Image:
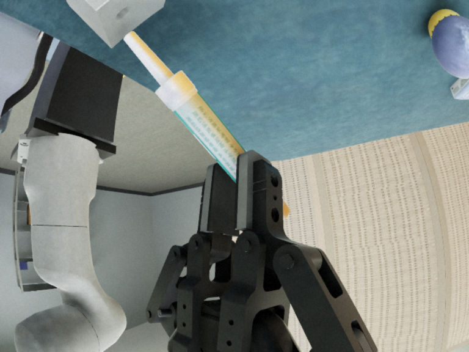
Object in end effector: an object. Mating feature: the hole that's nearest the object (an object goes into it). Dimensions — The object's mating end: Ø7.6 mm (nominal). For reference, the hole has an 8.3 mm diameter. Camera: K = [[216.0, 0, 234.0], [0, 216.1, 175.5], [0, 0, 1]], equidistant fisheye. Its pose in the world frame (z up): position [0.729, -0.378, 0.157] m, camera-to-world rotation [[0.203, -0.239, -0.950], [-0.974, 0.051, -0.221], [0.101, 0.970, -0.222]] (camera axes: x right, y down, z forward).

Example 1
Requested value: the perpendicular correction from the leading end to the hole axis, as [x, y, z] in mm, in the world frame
[4.8, -3.9, -0.4]
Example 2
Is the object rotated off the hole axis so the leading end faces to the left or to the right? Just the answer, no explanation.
Right
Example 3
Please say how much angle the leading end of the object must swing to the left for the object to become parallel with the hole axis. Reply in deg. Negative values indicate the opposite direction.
3
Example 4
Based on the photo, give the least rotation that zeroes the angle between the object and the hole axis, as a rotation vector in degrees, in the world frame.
[3, -2, 0]
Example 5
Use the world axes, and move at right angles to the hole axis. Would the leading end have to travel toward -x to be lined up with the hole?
No
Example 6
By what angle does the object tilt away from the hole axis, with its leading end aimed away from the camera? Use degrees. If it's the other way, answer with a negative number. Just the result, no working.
3
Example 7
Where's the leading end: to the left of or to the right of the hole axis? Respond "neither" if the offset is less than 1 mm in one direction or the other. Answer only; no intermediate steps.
Left
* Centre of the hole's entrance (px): (122, 13)
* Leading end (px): (128, 35)
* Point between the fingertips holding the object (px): (239, 176)
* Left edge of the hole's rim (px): (115, 19)
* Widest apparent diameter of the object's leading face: 13 px
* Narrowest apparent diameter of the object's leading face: 4 px
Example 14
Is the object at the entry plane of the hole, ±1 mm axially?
No
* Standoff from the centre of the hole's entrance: 10 mm
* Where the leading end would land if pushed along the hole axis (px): (116, 22)
